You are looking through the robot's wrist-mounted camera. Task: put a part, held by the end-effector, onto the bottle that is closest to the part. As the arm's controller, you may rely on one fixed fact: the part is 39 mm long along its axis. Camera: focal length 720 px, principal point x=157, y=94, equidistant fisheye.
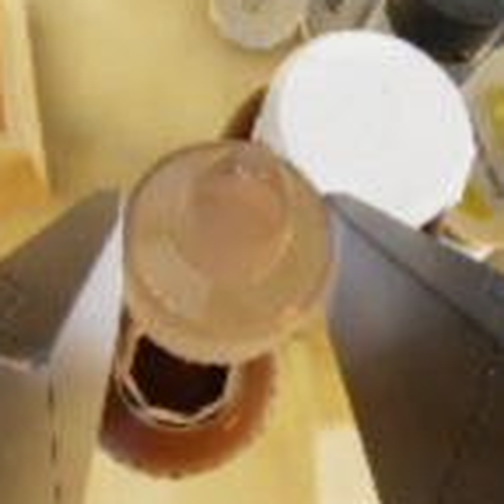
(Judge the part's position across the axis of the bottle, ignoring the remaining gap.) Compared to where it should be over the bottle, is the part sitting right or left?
right
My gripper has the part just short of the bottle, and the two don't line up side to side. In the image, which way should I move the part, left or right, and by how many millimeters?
Left, 3.8 mm
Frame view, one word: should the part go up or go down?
down
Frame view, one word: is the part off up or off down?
up
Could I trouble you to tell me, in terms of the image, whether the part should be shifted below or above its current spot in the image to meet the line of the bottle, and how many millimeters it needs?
Below, 11.2 mm
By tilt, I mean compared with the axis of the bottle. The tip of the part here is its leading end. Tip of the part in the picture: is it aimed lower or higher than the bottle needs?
lower
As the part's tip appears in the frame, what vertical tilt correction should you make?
Tip tilted up
